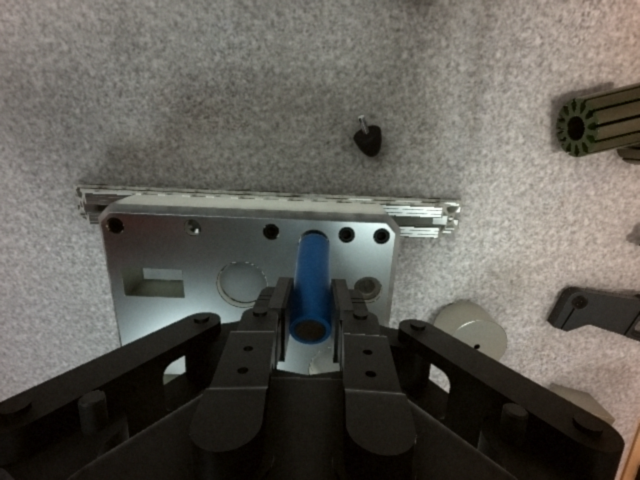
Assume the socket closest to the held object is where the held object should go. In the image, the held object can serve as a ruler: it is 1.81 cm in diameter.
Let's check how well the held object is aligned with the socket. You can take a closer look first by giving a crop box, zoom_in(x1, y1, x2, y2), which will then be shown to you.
zoom_in(240, 200, 380, 340)
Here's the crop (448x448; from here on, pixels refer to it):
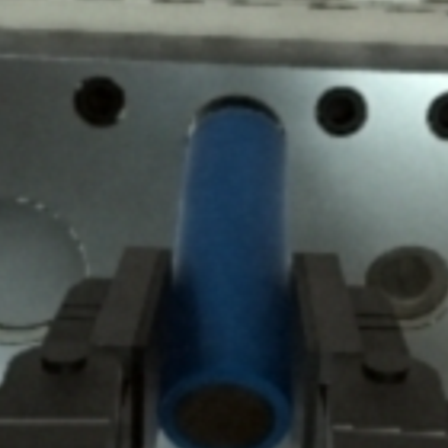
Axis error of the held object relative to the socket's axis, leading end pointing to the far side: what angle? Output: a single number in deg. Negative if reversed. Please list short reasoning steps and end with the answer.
If it were straight, the held object would be seen about 20° from end-on
It's seen about 34° from end-on
Its rear end leans 34 - 20 = 14° to the far side, so its leading end points to the near side
Answer: -14
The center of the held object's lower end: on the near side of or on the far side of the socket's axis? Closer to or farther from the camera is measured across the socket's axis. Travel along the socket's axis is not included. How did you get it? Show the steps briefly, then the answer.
Leading end at [237, 148], socket at [235, 143]
Gap along the axis ≈ 8.5 mm
Pushed straight in, it lands at [237, 133]
Its miss has a component of 9.9 px to the near side
Scale that way ≈ 4.99 px/mm
Offset = 9.9 / 4.99 = 2.0 mm
Answer: Near side
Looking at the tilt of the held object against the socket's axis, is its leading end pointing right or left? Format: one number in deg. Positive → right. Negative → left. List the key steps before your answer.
Leading end at [237, 148]
50 mm back along its center line: [227, 345]
If it were straight, that would be at [234, 269]
The difference has a component of 5.2 px left
At about 7.15 px/mm, that's 5.2 / 7.15 = 0.7 mm
Its rear end leans asin(0.7 / 50) = 1° that way, so its leading end points right
Answer: 1
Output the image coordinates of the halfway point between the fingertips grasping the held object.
[228, 330]
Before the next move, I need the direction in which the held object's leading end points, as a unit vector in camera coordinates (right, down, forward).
[0.01, -0.55, 0.84]
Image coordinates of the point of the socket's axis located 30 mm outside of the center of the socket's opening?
[234, 203]
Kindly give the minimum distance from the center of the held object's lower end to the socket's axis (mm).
2.0 mm
